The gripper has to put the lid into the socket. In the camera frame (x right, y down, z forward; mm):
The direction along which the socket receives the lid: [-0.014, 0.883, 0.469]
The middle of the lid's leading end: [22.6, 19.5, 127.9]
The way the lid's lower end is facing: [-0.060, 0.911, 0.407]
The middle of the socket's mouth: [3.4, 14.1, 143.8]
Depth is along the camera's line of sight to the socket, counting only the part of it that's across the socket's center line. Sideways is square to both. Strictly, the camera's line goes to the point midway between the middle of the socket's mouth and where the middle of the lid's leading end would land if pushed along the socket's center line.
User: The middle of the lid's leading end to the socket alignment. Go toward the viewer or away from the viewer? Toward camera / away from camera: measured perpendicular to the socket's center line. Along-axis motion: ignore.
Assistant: away
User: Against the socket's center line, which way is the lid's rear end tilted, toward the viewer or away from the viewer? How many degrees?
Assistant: away, 4°
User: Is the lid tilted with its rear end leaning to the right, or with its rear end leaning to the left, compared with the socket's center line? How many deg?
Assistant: right, 2°
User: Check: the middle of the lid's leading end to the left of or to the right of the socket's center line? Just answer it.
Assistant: right
